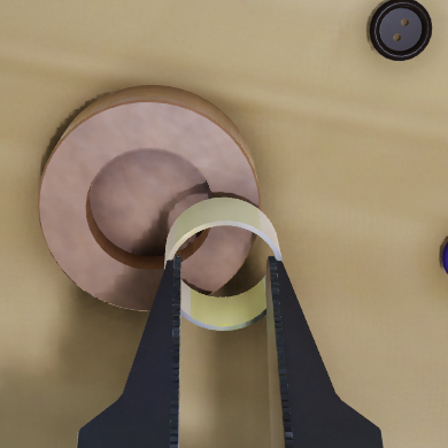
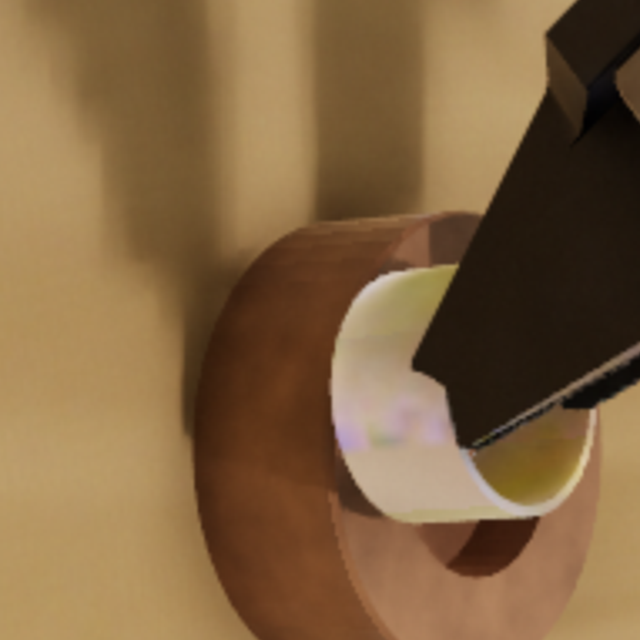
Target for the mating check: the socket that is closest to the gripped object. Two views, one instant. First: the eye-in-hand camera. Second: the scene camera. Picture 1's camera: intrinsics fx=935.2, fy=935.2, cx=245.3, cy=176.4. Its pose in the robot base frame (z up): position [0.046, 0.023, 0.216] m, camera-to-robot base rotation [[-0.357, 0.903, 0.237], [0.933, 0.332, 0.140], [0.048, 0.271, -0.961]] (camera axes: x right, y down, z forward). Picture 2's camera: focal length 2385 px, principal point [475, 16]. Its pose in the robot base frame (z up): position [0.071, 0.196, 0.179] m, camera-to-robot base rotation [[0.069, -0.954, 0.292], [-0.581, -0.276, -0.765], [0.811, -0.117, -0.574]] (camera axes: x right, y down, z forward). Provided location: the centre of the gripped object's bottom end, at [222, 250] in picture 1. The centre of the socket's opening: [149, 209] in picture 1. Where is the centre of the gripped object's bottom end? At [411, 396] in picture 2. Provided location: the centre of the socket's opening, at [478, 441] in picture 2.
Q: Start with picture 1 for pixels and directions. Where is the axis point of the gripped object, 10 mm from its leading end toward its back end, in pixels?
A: [224, 274]

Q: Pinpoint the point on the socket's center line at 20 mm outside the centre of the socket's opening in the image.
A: [143, 249]

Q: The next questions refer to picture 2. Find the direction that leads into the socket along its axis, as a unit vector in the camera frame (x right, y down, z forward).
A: [-0.81, 0.12, 0.57]

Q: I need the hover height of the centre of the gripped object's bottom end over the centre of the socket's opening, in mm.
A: 3.4 mm

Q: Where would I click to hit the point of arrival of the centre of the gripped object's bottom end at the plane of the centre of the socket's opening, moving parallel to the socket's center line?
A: [377, 397]

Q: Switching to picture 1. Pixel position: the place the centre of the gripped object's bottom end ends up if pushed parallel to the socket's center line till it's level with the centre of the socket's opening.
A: [221, 243]

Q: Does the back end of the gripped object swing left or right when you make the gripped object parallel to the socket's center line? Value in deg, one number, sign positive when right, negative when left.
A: -1

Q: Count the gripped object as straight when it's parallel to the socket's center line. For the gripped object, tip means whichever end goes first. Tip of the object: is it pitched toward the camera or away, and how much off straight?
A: Toward, 3°

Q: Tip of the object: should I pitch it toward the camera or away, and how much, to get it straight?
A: Away, 3°

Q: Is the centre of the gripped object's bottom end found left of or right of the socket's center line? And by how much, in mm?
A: right, 12.8 mm

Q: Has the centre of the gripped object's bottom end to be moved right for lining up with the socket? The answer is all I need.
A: no

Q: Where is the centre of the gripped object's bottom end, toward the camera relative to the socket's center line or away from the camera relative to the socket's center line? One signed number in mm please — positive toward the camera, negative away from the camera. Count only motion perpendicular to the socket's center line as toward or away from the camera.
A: -5.7
